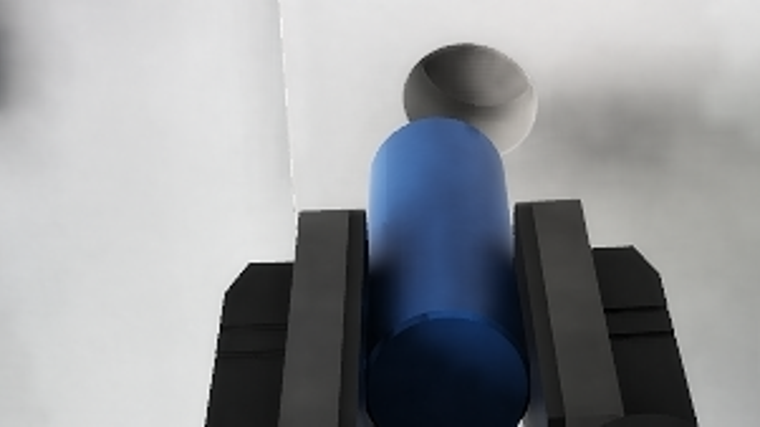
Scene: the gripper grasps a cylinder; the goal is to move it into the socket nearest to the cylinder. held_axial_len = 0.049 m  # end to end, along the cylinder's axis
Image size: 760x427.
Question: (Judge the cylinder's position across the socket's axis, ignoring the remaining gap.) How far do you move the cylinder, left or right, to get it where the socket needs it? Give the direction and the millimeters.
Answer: 1.8 mm right
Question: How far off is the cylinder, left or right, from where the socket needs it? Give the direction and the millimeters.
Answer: 1.8 mm left
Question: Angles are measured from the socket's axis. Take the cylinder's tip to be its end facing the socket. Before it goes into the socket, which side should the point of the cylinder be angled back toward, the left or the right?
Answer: It should be angled back toward the right.
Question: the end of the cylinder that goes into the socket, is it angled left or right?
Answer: left
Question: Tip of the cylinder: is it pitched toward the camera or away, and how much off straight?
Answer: Away, 11.2°
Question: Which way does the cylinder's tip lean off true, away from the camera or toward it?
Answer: Away
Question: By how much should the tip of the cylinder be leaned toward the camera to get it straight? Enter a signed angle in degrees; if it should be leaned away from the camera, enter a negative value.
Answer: 11.2°
